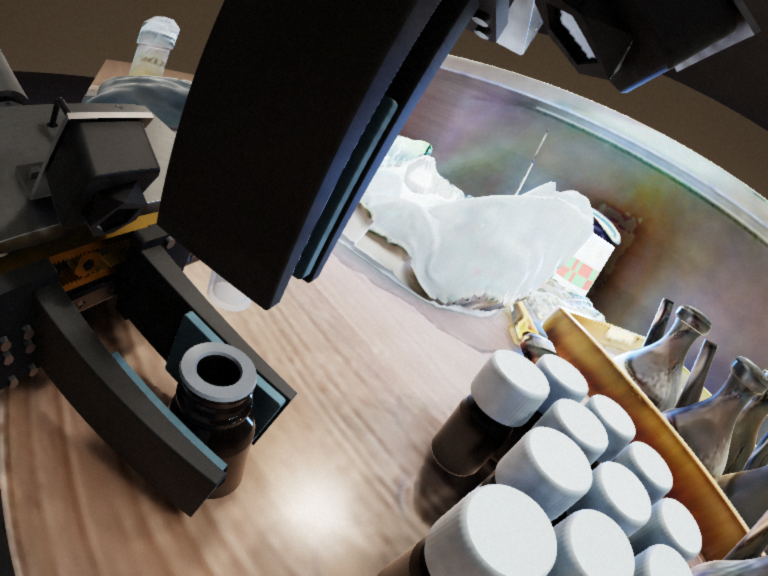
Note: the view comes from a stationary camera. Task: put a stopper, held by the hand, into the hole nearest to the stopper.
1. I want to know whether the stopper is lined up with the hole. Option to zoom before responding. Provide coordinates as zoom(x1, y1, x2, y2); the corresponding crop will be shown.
zoom(110, 250, 300, 440)
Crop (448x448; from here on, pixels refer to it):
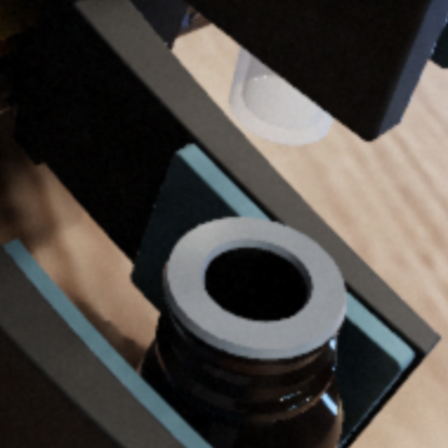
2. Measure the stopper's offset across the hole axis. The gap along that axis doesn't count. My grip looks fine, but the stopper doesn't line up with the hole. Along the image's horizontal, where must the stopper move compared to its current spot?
To the right of it.
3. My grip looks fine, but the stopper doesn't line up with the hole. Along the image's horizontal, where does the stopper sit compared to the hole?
To the left of it.
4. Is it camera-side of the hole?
No.
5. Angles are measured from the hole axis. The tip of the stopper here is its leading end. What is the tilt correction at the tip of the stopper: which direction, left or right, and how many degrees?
Right, 4°
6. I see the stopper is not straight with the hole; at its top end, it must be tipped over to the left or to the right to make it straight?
It must be tipped to the left.
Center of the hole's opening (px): [256, 278]
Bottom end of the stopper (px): [280, 110]
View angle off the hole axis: 45°
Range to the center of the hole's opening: 9.0 cm
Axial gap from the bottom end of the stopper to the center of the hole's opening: 17.6 mm
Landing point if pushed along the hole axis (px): [252, 248]
